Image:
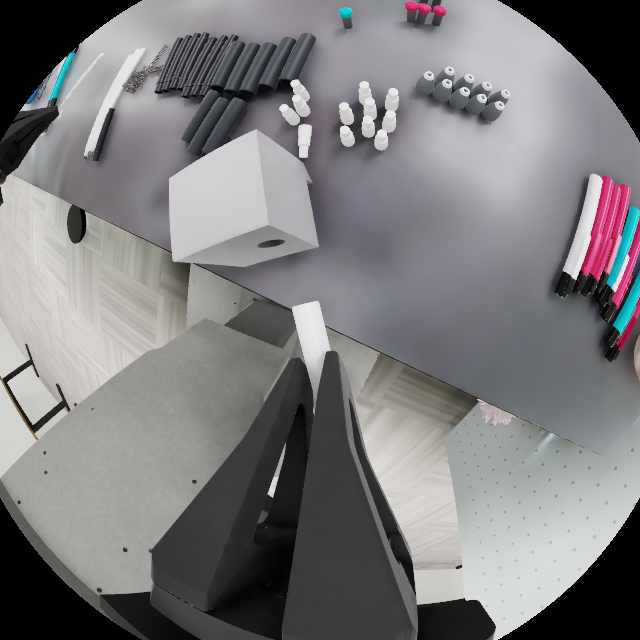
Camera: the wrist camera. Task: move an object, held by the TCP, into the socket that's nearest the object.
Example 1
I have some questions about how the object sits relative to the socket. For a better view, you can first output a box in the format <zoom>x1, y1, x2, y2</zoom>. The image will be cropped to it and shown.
<zoom>210, 210, 430, 430</zoom>
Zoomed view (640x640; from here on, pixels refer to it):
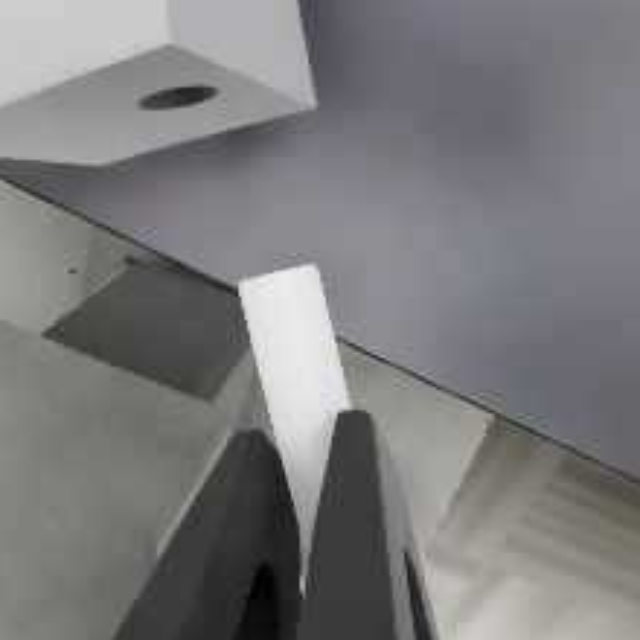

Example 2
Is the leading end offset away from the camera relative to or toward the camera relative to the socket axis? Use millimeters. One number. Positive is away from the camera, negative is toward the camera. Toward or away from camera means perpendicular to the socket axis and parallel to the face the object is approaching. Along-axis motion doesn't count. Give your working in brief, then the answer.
Leading end at [276, 273], socket at [178, 98]
Gap along the axis ≈ 23.2 mm
Pushed straight in, it lands at [243, 82]
Its miss has a component of 4.2 px toward the camera
Scale that way ≈ 2.04 px/mm
Offset = 4.2 / 2.04 = 2.1 mm
So: -2.1

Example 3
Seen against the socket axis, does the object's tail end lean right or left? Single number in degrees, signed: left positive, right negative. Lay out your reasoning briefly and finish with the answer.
Leading end at [276, 273]
20 mm back along its center line: [316, 436]
If it were straight, that would be at [306, 437]
The difference has a component of 9.4 px right
At about 8.33 px/mm, that's 9.4 / 8.33 = 1.1 mm
Its tail end leans asin(1.1 / 20) = 3° that way, so its leading end points left
So: -3

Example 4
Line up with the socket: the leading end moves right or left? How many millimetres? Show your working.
Leading end at [276, 273], socket at [178, 98]
Gap along the axis ≈ 23.2 mm
Pushed straight in, it lands at [243, 82]
Its miss has a component of 66.5 px right
Scale that way ≈ 8.31 px/mm
Offset = 66.5 / 8.31 = 8.0 mm
So: Left, 8.0 mm
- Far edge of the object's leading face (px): [275, 274]
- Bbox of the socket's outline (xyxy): [136, 85, 219, 110]
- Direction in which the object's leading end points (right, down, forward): [-0.23, -0.97, -0.06]
